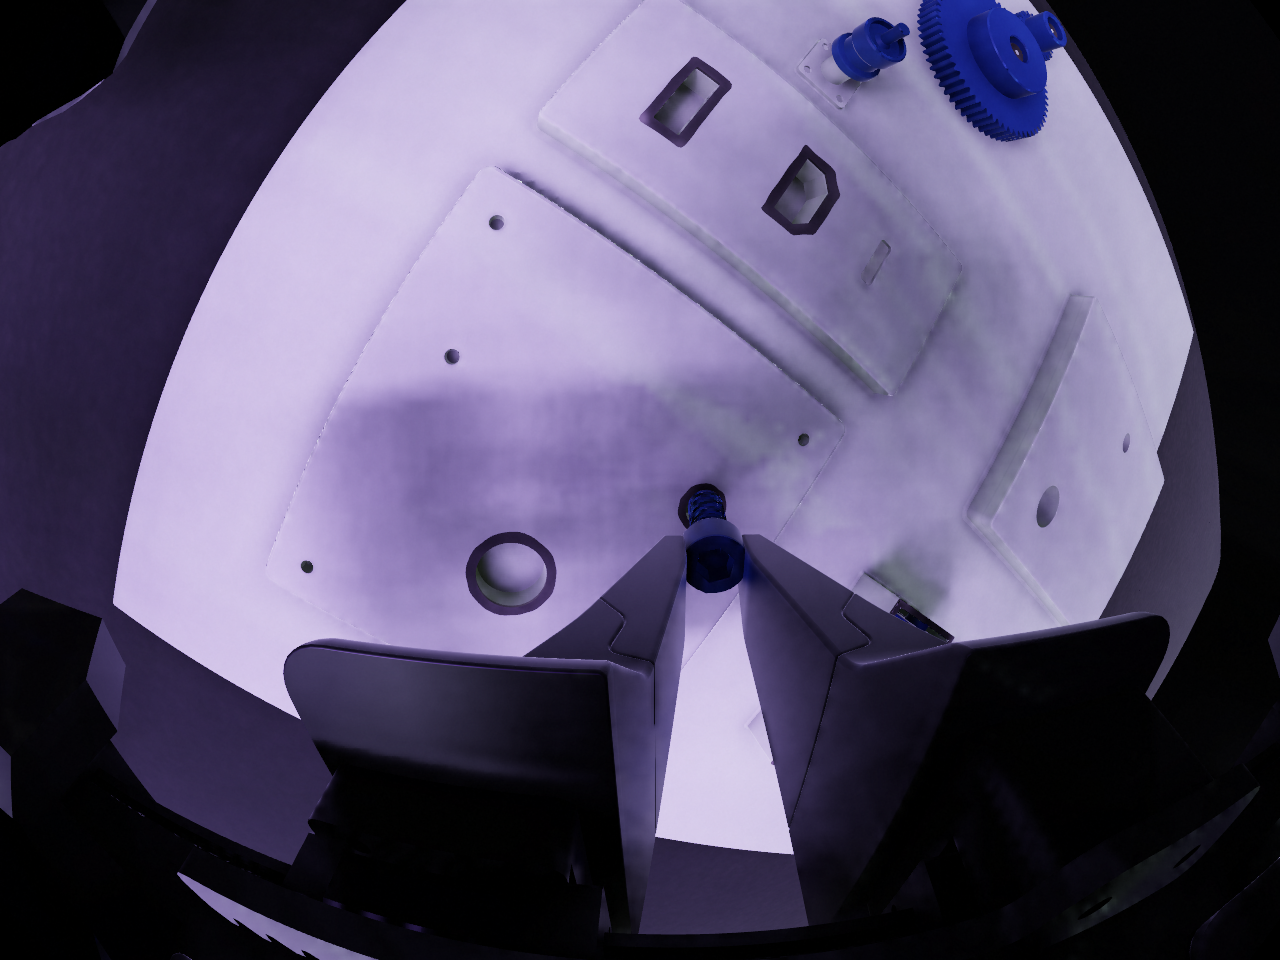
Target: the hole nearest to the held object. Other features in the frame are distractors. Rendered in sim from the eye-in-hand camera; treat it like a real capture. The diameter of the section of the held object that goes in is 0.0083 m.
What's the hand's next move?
Tilt the held object's tail end 17° right and 5° up in the image, pivoting on its leading end. Shift the held object 1.1 mm right and 2.5 mm down in the image. Then push it straight in.
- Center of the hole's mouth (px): (702, 508)
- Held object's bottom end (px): (705, 505)
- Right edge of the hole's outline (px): (719, 507)
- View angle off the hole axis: 28°
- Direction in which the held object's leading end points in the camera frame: [0.04, -0.36, 0.93]
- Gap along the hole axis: 4.3 mm
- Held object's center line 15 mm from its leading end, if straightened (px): (730, 527)
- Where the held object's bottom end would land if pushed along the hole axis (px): (698, 499)
